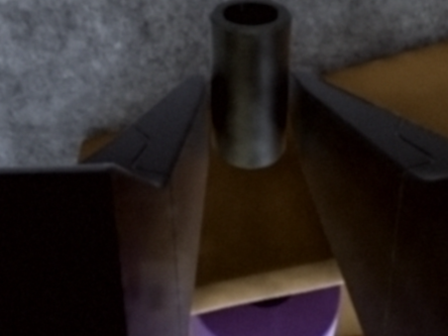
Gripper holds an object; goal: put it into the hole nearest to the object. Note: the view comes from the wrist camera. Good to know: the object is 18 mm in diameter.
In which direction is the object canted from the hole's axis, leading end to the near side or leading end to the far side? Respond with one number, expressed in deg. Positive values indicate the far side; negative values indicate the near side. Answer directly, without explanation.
-5
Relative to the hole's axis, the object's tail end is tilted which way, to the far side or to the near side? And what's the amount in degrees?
5 degrees to the far side
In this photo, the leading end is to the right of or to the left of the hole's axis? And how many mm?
5.6 mm left
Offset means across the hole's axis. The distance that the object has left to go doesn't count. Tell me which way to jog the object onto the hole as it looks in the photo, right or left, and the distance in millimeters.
Right, 5.6 millimeters
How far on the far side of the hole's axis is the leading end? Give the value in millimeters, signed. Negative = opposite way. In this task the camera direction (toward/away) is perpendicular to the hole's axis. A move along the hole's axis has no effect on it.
-2.1
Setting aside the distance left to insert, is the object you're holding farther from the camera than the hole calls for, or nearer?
Nearer
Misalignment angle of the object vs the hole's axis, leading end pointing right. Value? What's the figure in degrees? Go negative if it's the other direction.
1
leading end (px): [248, 143]
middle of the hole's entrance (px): [261, 269]
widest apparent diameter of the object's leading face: 73 px
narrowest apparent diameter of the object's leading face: 49 px
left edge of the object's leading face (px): [212, 140]
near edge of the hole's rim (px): [259, 306]
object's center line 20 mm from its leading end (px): [249, 75]
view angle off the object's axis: 49 degrees
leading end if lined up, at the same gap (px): [271, 139]
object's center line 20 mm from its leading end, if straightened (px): [251, 80]
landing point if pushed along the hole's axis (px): [243, 273]
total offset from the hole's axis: 6.0 mm
